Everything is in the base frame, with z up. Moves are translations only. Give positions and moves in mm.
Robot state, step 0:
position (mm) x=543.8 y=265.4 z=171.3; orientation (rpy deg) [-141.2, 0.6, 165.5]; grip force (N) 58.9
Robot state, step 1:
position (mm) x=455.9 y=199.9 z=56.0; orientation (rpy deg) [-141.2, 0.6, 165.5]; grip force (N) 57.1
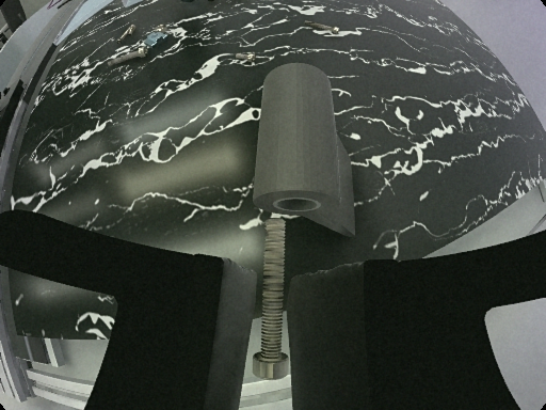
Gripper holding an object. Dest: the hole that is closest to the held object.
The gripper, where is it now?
x=455.9 y=199.9 z=56.0

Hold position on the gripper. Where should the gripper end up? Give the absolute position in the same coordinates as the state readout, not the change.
x=455.9 y=199.9 z=56.0

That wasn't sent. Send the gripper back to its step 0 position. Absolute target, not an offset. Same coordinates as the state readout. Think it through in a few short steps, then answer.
Now at x=455.9 y=199.9 z=56.0
Move by x=87.9 y=65.5 z=115.3
x: 455.9 + 87.9 = 543.8
y: 199.9 + 65.5 = 265.4
z: 56.0 + 115.3 = 171.3
Answer: x=543.8 y=265.4 z=171.3

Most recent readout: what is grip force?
57.1 N
